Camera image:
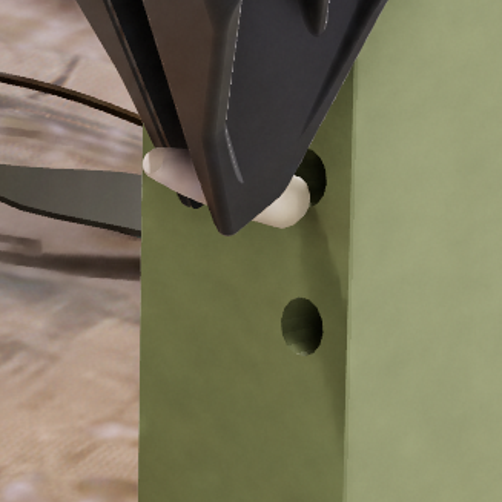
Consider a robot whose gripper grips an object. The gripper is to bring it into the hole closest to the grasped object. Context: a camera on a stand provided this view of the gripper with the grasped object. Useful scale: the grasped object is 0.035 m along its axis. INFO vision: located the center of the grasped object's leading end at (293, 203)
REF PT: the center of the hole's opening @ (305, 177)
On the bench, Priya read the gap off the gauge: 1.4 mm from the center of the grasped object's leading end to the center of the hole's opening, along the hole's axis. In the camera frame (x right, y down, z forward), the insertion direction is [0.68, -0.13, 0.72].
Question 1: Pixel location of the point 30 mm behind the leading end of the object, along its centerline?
(171, 165)
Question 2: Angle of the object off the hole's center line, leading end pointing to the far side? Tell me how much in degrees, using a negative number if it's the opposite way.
+13
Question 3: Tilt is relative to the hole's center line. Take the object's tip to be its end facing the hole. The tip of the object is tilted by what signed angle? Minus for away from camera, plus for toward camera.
-13°
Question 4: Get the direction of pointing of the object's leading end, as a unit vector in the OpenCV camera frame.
[0.53, 0.19, 0.82]
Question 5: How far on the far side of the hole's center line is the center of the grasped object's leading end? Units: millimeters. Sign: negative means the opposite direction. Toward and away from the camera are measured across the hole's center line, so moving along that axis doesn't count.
+2
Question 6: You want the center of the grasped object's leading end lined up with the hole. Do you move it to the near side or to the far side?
Near side
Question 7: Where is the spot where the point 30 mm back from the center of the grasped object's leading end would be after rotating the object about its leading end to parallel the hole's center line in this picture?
(144, 231)
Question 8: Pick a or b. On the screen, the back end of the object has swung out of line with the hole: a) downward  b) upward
b
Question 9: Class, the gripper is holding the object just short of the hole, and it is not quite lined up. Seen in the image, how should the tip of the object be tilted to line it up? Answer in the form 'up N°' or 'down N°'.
up 17°
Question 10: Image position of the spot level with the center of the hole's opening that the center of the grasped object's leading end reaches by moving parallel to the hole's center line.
(300, 202)
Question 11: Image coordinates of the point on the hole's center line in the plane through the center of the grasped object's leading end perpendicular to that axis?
(298, 179)
